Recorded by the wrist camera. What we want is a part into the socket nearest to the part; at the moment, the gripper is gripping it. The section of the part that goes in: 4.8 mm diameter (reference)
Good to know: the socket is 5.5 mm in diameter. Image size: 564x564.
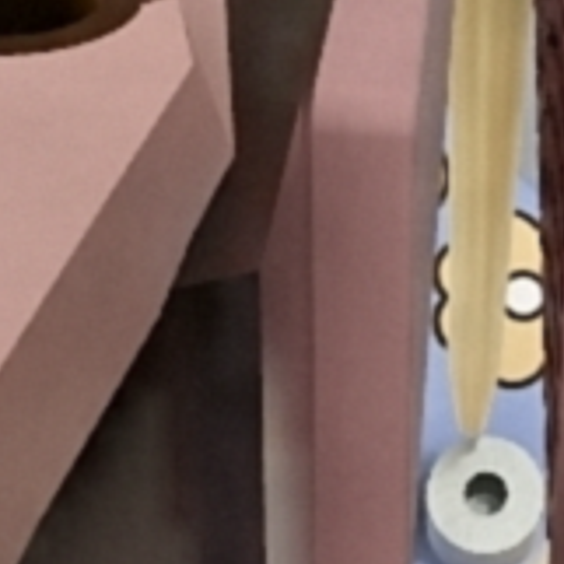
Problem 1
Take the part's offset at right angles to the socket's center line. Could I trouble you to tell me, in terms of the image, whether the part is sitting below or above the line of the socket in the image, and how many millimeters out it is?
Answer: Above, 7.1 mm

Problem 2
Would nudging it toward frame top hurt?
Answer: Yes

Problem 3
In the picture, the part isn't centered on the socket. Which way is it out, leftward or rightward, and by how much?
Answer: Leftward, 2.0 mm

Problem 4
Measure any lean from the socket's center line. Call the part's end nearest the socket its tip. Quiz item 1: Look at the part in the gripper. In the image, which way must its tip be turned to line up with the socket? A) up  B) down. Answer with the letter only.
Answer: A
